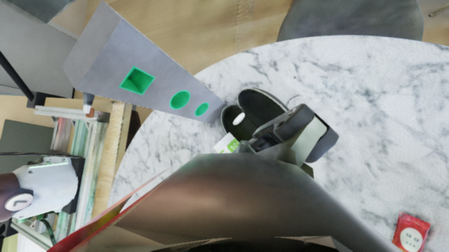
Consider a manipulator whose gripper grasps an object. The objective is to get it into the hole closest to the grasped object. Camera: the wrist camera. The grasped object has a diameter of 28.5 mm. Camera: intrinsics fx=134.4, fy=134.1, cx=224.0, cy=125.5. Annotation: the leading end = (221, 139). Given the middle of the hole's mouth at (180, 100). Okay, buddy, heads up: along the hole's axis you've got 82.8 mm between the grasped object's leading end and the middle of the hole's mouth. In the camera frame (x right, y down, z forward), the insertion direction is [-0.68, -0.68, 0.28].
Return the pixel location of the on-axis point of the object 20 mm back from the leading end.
(232, 151)
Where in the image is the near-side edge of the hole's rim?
(175, 95)
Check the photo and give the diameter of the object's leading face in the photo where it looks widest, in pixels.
22 px
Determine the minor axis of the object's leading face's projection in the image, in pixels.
1 px
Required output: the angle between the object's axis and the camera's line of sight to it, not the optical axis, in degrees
89 deg
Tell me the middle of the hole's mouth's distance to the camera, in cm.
20.5 cm
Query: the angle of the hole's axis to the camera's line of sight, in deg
53 deg
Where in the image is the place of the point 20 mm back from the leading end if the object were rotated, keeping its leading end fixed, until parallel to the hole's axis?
(232, 151)
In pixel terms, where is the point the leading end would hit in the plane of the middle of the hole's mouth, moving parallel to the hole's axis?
(182, 99)
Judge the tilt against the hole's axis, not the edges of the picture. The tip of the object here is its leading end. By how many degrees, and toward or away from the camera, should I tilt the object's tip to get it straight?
12 degrees, away from the camera.
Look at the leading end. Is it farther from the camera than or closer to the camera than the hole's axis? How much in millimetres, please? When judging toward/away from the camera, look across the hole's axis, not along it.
Unclear from this view: probably between 5 mm closer and 5 mm farther. I'd look again from closer, or from another side.
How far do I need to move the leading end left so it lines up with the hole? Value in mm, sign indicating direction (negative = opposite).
+3
